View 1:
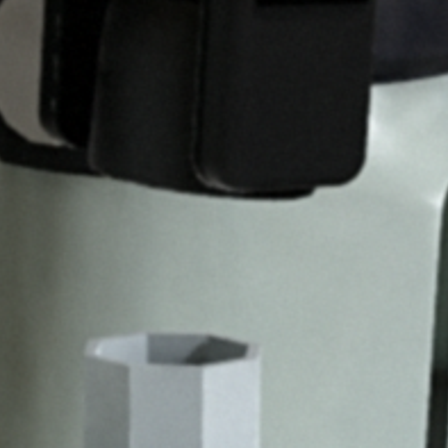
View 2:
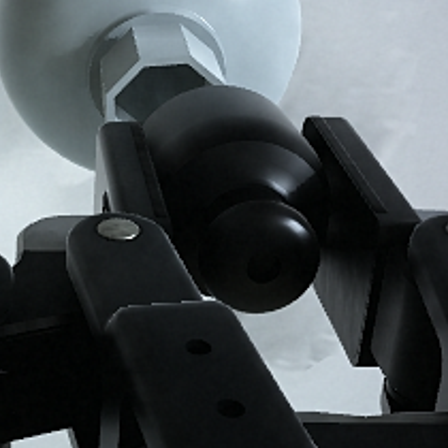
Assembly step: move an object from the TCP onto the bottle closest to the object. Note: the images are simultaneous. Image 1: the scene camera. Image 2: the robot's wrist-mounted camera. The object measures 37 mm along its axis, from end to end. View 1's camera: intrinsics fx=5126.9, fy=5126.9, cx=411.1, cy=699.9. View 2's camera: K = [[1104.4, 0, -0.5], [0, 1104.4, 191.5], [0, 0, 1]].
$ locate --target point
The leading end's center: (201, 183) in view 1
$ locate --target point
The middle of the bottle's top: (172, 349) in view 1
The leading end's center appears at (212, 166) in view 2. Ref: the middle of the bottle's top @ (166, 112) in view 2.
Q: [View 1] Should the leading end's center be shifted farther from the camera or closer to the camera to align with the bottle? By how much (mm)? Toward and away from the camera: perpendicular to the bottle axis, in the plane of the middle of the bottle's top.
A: farther, 3.6 mm
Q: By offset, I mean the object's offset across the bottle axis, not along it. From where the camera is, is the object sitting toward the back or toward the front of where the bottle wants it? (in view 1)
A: front
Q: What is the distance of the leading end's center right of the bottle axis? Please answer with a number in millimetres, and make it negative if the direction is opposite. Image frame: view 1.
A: 3.3
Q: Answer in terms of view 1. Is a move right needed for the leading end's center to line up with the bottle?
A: no
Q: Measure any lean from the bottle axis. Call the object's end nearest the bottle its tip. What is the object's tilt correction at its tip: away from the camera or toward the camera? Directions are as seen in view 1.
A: The tip needs 3° away from the camera.
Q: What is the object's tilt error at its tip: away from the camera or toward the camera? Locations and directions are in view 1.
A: The tip is off by 3° toward the camera.
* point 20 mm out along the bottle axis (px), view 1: (174, 186)
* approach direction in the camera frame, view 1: [-0.02, 0.96, 0.27]
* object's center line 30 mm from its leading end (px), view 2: (252, 246)
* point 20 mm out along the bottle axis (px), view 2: (180, 165)
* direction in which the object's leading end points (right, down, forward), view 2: [0.00, -0.38, 0.93]
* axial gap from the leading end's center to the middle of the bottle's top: 21.1 mm
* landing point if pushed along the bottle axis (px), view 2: (194, 110)
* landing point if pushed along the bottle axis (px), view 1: (199, 355)
